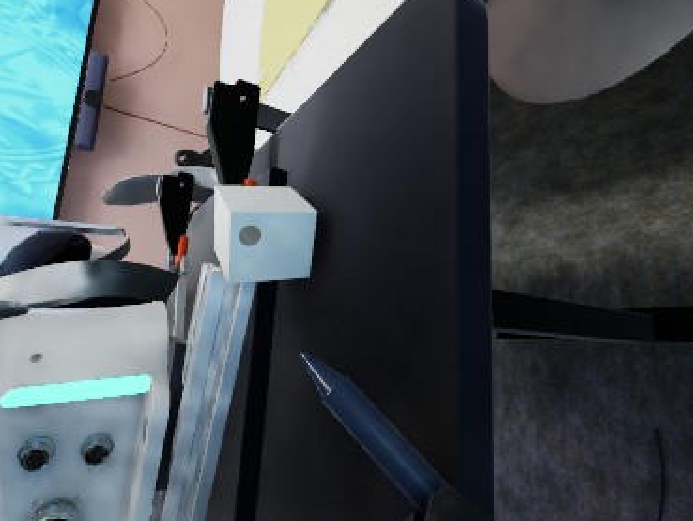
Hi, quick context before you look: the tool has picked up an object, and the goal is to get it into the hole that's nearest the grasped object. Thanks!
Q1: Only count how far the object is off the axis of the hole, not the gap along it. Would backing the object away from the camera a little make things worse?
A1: No
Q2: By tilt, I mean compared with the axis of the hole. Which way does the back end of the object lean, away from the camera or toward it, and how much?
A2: Away from the camera, 37 degrees.
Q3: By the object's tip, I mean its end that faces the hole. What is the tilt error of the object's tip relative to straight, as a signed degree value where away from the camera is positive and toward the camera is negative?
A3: -37°
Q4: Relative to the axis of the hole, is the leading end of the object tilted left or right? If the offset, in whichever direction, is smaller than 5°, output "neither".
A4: Left
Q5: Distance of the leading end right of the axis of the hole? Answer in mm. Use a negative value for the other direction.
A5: -5
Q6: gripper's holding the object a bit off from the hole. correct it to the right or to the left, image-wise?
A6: to the right
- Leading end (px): (301, 352)
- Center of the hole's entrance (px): (249, 235)
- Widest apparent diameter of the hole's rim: 23 px
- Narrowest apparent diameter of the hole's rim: 20 px
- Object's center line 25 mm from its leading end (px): (359, 416)
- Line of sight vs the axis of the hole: 25°
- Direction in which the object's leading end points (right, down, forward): [-0.70, -0.67, 0.24]
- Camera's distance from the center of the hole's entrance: 21.0 cm
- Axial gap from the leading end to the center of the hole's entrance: 93 mm
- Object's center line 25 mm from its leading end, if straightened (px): (333, 411)
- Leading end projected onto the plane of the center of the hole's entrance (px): (238, 236)
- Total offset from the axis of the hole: 5 mm
